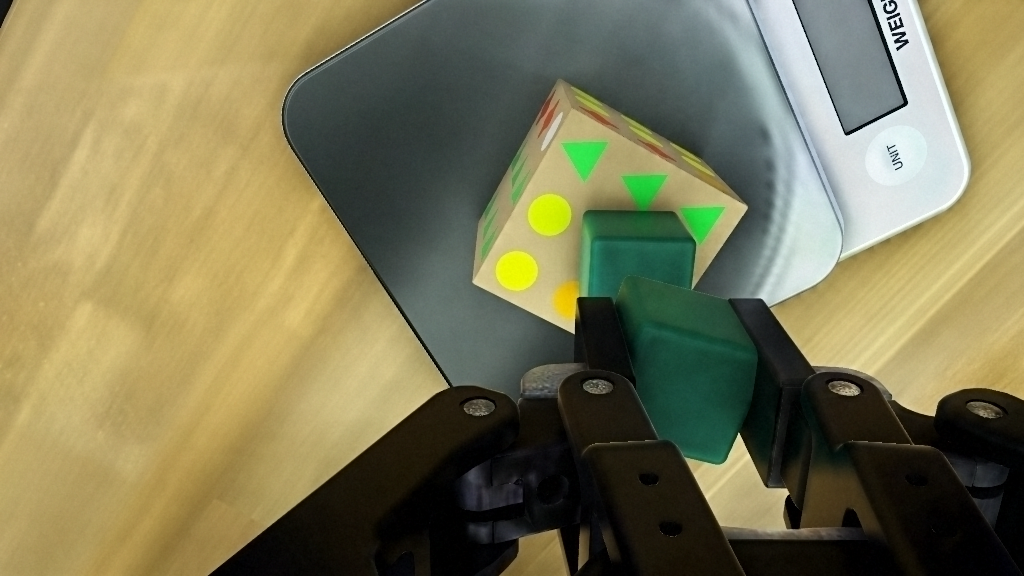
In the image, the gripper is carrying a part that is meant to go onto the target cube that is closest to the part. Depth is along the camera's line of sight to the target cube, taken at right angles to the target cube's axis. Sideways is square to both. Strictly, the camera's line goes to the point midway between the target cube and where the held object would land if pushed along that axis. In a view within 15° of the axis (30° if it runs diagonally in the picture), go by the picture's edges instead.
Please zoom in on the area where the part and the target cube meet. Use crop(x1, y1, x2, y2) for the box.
crop(540, 200, 770, 430)
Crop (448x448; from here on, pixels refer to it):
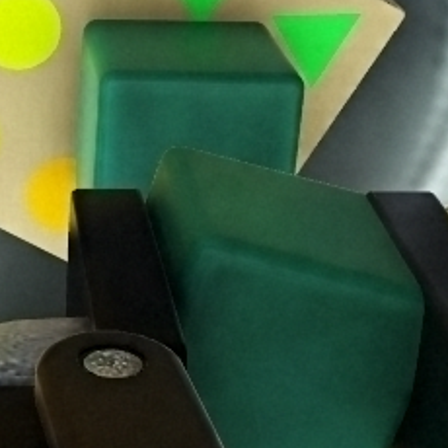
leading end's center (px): (238, 269)
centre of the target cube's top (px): (197, 173)
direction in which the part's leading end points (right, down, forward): [0.01, -0.39, 0.92]
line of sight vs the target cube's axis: 24°
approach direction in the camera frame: [-0.01, -0.38, 0.92]
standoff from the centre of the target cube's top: 27 mm
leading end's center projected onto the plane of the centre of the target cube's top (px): (200, 176)

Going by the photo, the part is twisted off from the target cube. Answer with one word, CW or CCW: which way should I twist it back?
CCW

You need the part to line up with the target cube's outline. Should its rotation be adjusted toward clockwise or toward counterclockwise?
It should be adjusted toward counterclockwise.

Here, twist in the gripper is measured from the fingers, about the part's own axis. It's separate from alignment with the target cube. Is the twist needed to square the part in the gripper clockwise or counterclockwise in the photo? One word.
counterclockwise

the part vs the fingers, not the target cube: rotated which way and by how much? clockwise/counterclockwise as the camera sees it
clockwise, 15°
